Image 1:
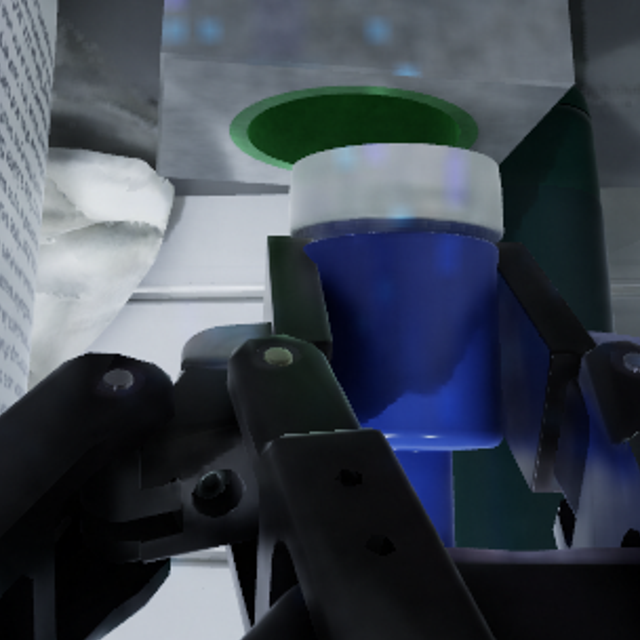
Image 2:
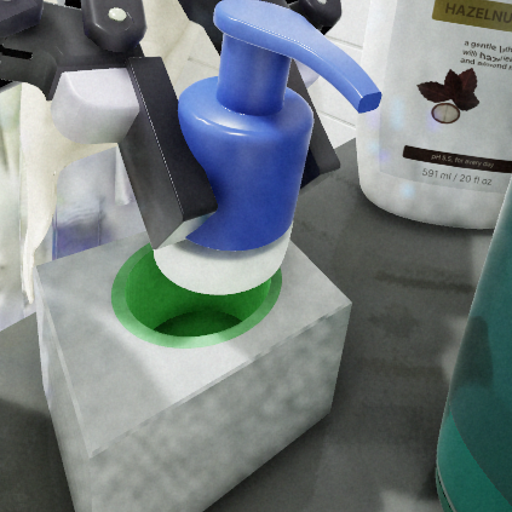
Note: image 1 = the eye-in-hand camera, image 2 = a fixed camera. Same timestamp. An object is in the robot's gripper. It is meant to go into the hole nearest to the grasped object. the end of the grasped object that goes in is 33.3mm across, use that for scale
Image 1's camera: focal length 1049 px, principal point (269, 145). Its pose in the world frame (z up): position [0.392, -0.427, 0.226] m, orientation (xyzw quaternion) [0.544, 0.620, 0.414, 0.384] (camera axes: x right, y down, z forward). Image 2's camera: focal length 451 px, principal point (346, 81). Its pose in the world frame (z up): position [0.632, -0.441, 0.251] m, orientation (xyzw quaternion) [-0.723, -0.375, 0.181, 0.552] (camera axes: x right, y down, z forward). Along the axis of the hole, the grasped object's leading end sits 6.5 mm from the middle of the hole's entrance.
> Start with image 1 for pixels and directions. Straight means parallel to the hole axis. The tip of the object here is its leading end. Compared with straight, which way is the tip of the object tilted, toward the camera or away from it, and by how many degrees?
Toward the camera, 5°

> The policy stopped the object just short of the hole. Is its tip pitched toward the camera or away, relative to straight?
Its tip is pitched toward the camera.

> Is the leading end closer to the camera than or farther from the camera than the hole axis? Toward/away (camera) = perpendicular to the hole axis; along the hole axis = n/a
closer

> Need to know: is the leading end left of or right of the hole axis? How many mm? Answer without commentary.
6.5 mm right

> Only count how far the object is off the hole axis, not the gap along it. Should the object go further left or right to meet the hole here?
left

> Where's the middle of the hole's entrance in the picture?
(352, 136)

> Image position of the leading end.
(393, 171)

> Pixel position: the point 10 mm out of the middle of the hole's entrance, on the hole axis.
(352, 194)

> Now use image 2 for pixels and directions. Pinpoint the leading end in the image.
(222, 243)

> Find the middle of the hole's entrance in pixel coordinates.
(201, 277)

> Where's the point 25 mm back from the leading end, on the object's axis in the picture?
(235, 162)

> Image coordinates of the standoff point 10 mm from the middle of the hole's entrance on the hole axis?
(203, 245)

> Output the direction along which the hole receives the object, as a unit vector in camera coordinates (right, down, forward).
[-0.15, 0.93, 0.32]

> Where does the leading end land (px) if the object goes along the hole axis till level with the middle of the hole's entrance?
(220, 263)

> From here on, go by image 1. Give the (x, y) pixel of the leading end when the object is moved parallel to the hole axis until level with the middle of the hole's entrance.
(393, 134)

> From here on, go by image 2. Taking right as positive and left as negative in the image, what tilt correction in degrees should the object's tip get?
4°

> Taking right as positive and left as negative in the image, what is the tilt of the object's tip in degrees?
-4°
